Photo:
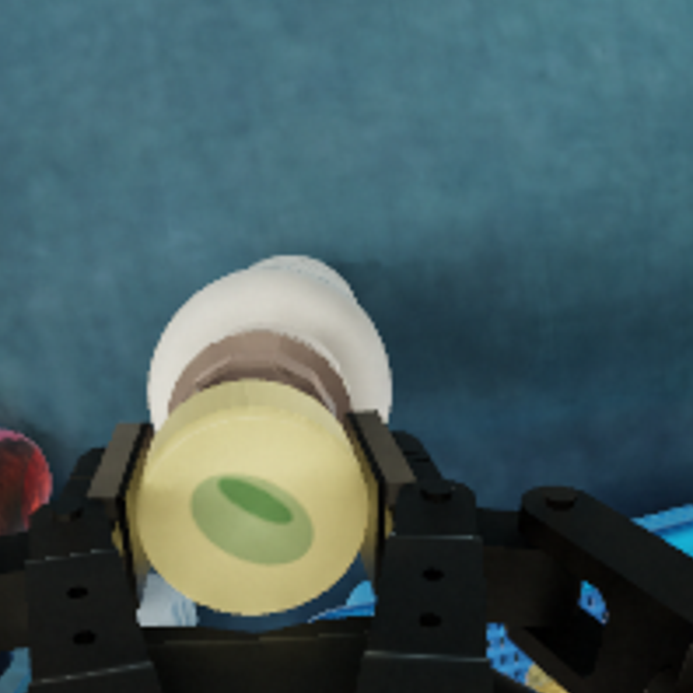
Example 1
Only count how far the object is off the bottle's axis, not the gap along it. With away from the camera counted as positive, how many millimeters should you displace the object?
-4.0 mm

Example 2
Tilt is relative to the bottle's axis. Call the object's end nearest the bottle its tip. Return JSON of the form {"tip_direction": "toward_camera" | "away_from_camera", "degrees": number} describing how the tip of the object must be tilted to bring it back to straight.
{"tip_direction": "away_from_camera", "degrees": 4}

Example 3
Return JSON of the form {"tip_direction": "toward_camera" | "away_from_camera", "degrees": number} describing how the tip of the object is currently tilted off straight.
{"tip_direction": "toward_camera", "degrees": 4}

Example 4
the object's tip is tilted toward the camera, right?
yes

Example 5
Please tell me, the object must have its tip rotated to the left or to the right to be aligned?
To the right.

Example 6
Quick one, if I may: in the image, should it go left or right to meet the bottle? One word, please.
left
